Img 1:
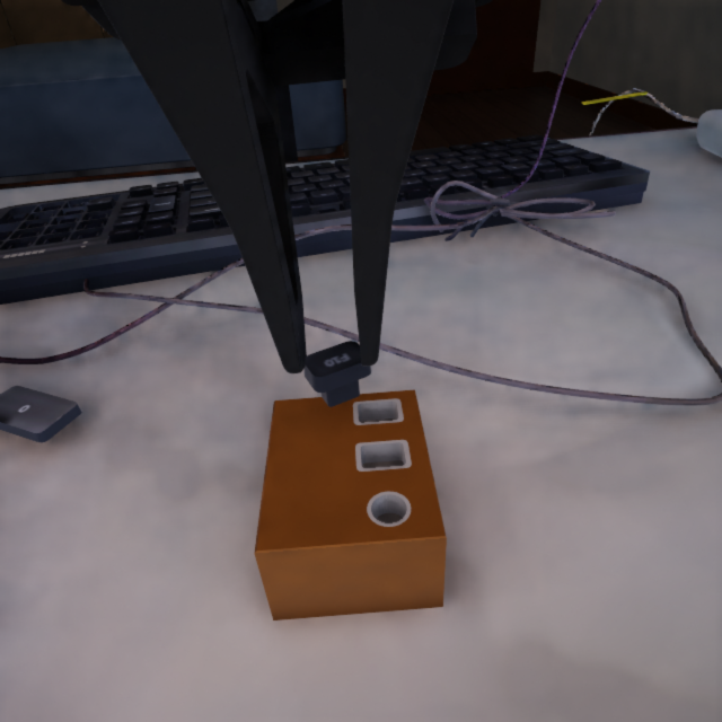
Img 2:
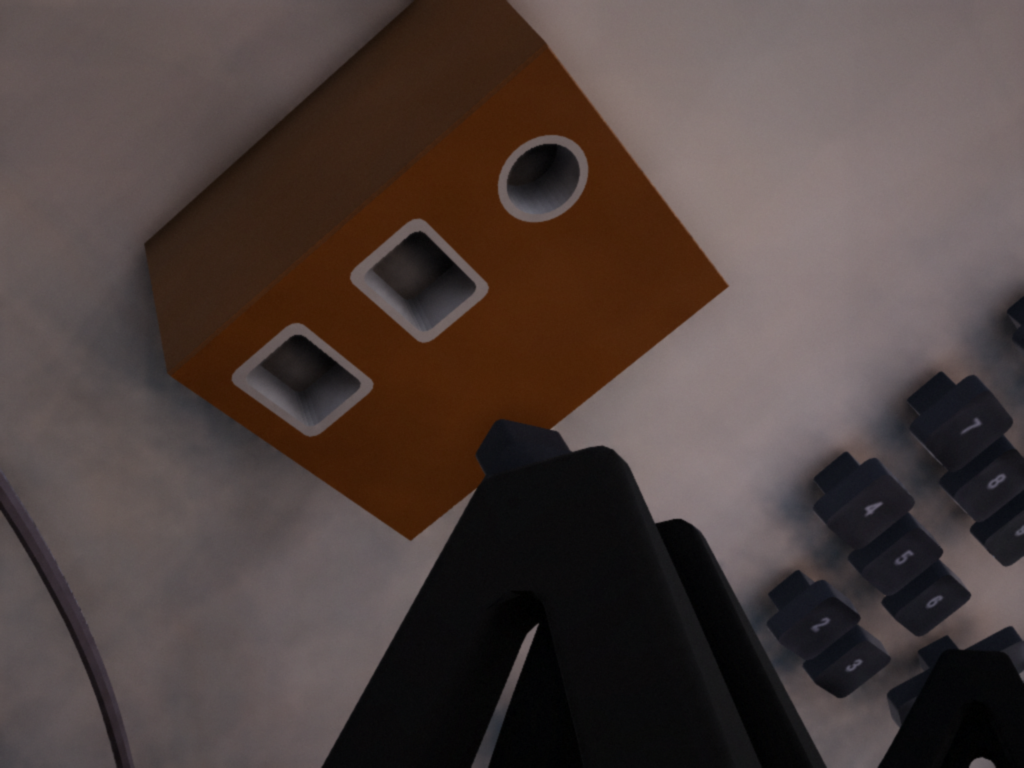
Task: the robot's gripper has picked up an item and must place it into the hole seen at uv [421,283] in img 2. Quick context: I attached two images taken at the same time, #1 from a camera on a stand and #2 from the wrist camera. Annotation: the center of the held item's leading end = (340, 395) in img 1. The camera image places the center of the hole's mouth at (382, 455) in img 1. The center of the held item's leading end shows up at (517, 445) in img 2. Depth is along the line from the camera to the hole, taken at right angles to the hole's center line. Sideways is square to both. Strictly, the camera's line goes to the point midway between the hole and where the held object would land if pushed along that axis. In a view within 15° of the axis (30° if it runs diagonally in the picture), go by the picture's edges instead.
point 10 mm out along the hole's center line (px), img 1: (381, 427)
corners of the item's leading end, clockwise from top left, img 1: (320, 395), (351, 383), (361, 395), (329, 407)
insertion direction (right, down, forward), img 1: [0.06, 0.82, 0.58]
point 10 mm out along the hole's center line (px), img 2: (446, 332)
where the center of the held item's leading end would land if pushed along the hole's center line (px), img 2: (461, 336)
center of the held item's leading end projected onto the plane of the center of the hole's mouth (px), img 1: (346, 454)

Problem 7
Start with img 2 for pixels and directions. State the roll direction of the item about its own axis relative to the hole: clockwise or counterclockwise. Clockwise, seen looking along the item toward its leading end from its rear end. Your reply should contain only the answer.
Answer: counterclockwise

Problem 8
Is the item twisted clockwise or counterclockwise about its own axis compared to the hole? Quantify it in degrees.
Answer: counterclockwise, 24°

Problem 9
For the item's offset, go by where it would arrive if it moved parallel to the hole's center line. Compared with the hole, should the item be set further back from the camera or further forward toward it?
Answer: Further forward

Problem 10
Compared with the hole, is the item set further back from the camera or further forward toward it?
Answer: Further back

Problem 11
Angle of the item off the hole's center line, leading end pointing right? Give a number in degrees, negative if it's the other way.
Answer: -2

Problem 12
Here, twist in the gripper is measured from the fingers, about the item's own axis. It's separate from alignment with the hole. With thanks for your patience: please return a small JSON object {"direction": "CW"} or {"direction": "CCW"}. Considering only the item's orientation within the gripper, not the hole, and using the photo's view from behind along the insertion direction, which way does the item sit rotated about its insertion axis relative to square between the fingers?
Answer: {"direction": "CCW"}
